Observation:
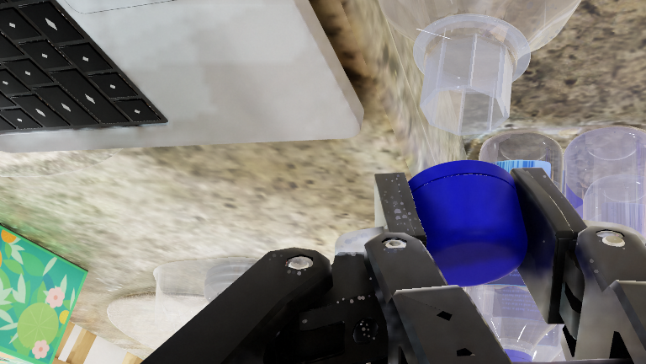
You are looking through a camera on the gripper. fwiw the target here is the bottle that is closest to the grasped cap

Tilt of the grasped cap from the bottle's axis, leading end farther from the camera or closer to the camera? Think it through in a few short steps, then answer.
If it were straight, the grasped cap would be seen about 62° from end-on
It's seen about 57° from end-on
Its tail end leans 62 - 57 = 5° closer to the camera, so its leading end points farther from the camera
=> farther
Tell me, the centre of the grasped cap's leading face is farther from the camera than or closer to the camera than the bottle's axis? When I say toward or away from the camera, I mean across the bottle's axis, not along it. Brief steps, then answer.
Leading end at x=456, y=193, bottle at x=463, y=111
Gap along the axis ≈ 24.4 mm
Pushed straight on, it lands at x=465, y=115
Its miss has a component of 4.1 px farther from the camera
Scale that way ≈ 2.14 px/mm
Offset = 4.1 / 2.14 = 1.9 mm
=> farther
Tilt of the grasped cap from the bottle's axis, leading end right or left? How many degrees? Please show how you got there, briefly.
Leading end at x=456, y=193
20 mm back along its center line: x=468, y=263
If it were straight, that would be at x=448, y=266
The difference has a component of 19.7 px right
At about 4.26 px/mm, that's 19.7 / 4.26 = 4.6 mm
Its tail end leans asin(4.6 / 20) = 13° that way, so its leading end points left
=> 13° left
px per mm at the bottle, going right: 3.8
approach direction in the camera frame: [0.20, -0.87, 0.46]
